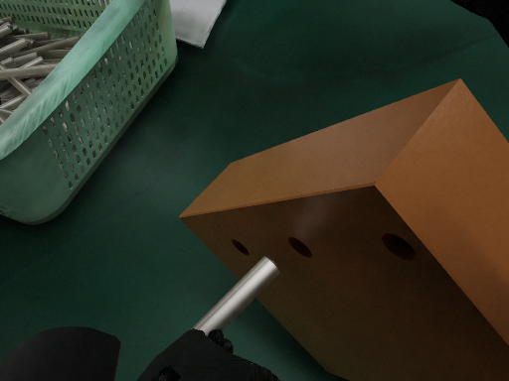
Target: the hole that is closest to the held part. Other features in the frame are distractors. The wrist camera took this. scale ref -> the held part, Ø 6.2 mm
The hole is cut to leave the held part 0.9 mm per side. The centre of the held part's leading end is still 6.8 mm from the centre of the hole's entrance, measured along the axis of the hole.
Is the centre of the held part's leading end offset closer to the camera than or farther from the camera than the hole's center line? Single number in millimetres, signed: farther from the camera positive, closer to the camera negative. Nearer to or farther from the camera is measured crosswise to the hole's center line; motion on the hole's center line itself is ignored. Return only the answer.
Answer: +4.0
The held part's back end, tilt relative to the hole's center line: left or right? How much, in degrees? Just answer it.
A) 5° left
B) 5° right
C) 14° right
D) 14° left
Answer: A
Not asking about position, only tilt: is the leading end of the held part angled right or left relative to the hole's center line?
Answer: Right
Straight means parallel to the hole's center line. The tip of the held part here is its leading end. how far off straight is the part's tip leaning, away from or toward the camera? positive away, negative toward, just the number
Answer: -10°
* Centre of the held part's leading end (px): (273, 262)
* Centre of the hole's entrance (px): (299, 247)
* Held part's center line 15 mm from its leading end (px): (234, 302)
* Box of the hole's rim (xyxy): [288, 236, 311, 257]
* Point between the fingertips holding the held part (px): (185, 355)
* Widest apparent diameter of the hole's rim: 30 px
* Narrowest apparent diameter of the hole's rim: 10 px
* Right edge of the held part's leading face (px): (281, 271)
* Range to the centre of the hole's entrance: 14.9 cm
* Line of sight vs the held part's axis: 83°
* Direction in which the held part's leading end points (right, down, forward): [0.71, -0.68, 0.19]
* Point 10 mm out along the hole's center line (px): (276, 275)
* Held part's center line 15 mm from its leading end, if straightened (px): (237, 305)
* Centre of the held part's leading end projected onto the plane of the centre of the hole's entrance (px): (289, 244)
